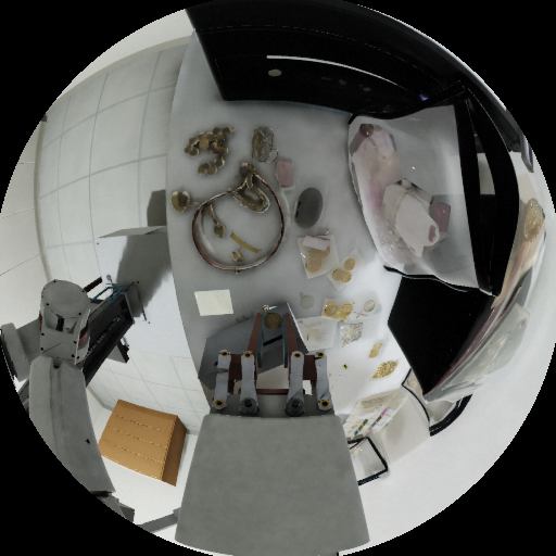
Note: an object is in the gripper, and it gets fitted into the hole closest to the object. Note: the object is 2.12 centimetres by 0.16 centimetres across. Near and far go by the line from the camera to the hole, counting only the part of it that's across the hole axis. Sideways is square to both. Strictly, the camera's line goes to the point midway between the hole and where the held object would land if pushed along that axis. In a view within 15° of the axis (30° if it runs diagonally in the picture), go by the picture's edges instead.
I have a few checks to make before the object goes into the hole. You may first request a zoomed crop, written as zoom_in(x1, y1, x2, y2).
zoom_in(210, 290, 320, 400)
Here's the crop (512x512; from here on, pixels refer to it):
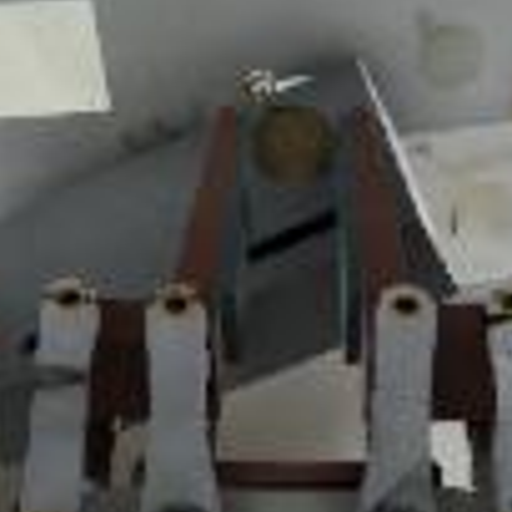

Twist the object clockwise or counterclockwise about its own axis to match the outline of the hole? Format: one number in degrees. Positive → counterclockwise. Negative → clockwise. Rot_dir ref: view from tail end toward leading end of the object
4.8

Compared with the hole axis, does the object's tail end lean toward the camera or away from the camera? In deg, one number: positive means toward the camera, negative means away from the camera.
-7.1

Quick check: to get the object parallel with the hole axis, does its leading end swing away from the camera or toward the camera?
away

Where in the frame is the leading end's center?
(312, 183)

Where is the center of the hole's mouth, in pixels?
(293, 236)

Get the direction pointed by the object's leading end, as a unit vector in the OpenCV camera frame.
[0.42, 0.87, 0.26]

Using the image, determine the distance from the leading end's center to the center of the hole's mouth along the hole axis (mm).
12.3 mm

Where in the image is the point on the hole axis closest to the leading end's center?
(271, 202)

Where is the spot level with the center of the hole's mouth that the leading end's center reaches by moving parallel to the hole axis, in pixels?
(333, 218)
